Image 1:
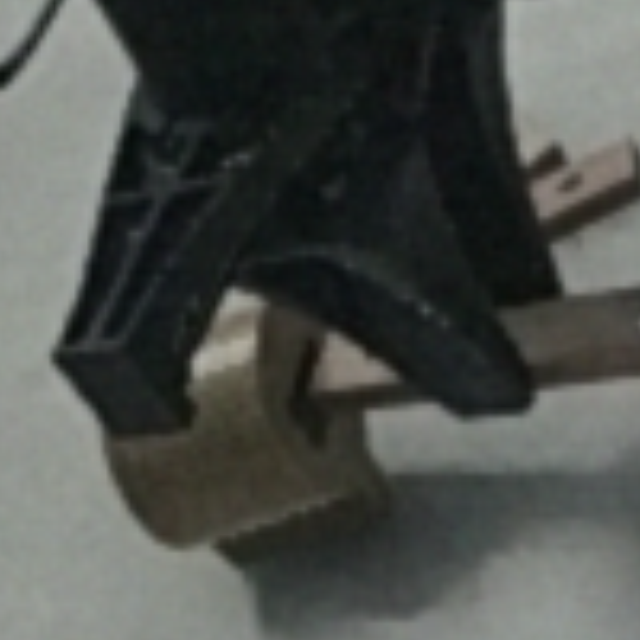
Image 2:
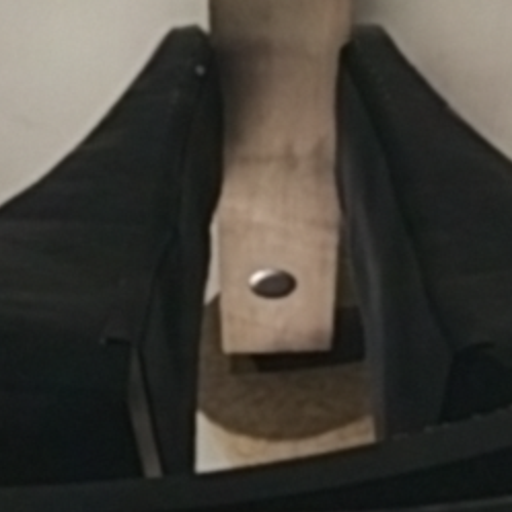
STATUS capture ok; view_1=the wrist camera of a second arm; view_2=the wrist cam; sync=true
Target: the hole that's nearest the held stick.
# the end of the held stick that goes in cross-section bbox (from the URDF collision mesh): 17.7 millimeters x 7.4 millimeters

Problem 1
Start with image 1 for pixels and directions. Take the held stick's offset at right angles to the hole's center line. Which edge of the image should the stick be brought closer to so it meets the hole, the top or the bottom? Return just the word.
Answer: bottom
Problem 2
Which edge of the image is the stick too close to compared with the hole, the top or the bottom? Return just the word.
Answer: top
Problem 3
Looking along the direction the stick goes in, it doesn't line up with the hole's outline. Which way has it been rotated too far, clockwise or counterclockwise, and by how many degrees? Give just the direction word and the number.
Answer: counterclockwise 4
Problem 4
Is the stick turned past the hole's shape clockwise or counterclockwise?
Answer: counterclockwise
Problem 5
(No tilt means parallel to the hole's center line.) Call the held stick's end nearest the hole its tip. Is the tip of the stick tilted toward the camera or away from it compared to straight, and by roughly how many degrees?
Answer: Away from the camera, 11°
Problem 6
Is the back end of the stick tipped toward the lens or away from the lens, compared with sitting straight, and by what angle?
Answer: Toward the lens, 11°
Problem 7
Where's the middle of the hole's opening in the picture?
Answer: (313, 394)
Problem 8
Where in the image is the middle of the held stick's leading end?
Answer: (327, 372)
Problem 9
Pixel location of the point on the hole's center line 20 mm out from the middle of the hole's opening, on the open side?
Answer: (384, 368)
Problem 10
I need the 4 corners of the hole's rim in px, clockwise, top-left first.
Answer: (308, 334), (340, 380), (320, 455), (286, 409)
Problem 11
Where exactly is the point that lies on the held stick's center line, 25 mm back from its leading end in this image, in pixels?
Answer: (411, 361)
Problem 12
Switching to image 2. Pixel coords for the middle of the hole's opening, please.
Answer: (297, 341)
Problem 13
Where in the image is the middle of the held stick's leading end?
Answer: (276, 336)
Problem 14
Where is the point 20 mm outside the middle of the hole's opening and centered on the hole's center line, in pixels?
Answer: (268, 269)
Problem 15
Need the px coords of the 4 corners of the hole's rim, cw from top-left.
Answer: (234, 319), (363, 304), (365, 362), (228, 376)
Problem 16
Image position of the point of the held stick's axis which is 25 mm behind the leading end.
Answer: (277, 236)
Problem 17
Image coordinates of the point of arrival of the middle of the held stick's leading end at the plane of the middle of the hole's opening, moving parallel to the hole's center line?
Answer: (283, 353)
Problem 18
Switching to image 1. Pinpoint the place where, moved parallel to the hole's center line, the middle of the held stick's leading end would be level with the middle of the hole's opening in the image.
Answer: (309, 378)
